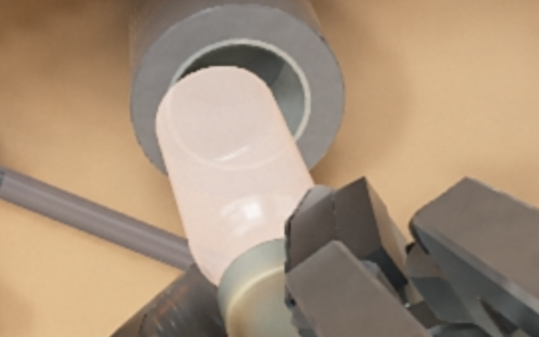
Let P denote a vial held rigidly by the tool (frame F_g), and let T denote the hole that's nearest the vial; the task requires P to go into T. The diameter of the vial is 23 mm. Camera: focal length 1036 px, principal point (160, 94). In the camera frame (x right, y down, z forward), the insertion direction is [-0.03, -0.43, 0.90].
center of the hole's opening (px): (238, 106)
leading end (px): (213, 113)
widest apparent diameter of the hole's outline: 135 px
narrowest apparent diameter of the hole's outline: 120 px
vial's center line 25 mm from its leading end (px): (245, 198)
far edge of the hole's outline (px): (249, 164)
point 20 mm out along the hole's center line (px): (249, 156)
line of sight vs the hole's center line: 26.6°
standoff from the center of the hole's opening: 0.004 m
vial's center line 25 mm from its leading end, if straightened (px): (224, 178)
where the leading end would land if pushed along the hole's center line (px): (212, 103)
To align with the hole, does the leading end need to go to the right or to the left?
right
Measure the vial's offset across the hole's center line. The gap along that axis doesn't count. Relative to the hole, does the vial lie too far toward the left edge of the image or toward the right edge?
It lies too far toward the left edge.
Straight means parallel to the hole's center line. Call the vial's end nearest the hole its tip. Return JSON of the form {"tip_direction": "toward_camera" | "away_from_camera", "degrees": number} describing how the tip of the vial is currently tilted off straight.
{"tip_direction": "toward_camera", "degrees": 11.4}
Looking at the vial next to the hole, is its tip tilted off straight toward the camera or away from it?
Its tip is tilted off toward the camera.
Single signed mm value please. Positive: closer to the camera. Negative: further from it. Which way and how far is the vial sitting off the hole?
2
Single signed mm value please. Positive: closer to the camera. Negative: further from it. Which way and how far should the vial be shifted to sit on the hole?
-2
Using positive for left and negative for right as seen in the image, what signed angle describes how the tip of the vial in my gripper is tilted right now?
6.5°
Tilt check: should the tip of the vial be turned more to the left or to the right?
right
